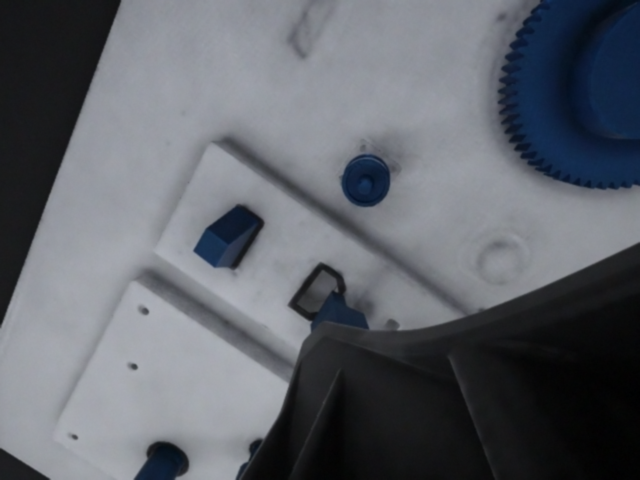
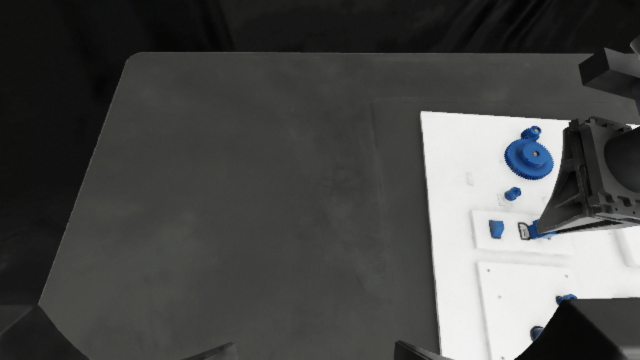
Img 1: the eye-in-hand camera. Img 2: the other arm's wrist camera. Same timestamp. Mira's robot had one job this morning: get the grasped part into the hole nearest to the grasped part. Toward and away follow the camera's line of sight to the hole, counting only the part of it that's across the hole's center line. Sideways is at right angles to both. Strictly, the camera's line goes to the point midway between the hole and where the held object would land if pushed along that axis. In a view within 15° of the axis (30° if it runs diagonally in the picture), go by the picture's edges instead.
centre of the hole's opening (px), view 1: [319, 294]
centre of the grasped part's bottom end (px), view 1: [330, 311]
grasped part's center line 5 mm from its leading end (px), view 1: [331, 319]
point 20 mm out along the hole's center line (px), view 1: [309, 322]
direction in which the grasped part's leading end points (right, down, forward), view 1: [-0.07, -0.36, 0.93]
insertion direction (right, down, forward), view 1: [0.15, -0.30, 0.94]
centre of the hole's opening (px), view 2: [524, 231]
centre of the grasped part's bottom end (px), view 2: [531, 233]
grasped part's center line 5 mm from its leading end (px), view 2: [534, 231]
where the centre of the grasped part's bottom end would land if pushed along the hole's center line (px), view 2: [530, 233]
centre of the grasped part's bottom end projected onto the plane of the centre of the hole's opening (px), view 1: [330, 309]
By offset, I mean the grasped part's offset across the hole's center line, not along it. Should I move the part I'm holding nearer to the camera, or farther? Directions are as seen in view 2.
I should move it nearer.
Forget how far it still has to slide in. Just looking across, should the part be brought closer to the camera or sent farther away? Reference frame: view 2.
closer
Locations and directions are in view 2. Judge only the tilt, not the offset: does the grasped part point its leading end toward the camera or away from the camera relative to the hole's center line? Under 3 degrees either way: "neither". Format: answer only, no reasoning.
toward
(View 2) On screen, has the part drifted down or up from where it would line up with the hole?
Down
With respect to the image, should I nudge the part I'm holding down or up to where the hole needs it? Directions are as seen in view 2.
up
